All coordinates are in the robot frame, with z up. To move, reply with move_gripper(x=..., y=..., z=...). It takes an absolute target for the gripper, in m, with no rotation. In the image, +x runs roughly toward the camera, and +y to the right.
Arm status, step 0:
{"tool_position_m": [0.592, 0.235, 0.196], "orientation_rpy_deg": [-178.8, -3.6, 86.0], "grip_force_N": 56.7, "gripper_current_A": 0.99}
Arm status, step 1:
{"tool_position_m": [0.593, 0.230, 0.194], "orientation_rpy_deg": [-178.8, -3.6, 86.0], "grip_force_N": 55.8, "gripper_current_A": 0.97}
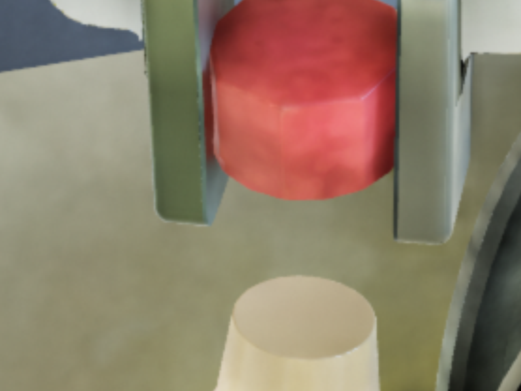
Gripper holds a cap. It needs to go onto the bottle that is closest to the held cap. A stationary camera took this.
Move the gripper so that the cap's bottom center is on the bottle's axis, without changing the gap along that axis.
move_gripper(x=0.595, y=0.231, z=0.194)

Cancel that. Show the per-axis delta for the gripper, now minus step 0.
[0.001, -0.005, -0.002]

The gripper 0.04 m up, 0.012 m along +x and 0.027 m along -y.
move_gripper(x=0.605, y=0.203, z=0.234)

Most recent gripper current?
0.97 A
